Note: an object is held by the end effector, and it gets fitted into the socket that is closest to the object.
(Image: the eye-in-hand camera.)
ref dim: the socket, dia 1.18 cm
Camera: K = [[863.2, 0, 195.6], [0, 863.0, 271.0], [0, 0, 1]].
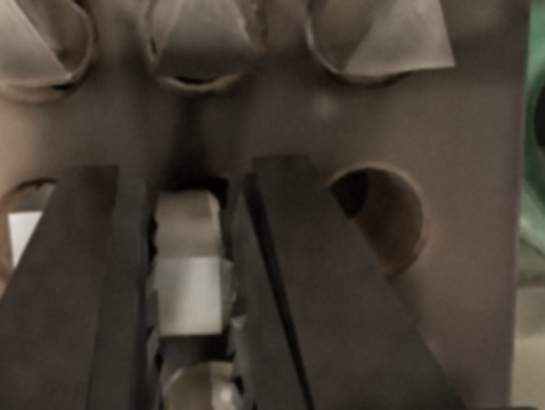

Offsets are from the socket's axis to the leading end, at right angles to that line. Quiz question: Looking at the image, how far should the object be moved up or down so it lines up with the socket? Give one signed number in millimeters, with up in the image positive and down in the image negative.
-1.6 mm
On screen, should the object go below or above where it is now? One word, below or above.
below
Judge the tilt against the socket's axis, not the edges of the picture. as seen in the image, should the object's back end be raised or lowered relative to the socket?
it should be raised.
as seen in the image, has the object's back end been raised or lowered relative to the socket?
it's been lowered.
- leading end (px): [189, 218]
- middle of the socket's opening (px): [208, 232]
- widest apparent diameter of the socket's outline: 115 px
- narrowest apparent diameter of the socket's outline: 110 px
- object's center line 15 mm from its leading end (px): [191, 255]
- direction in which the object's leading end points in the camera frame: [-0.02, -0.28, 0.96]
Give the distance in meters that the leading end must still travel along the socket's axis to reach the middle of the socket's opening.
Can't tell exactly when looking along the axis: probably 0.0000 to 0.0020 m. A side view would settle it.
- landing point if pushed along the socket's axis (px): [188, 217]
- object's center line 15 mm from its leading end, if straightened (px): [191, 247]
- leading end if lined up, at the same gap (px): [209, 233]
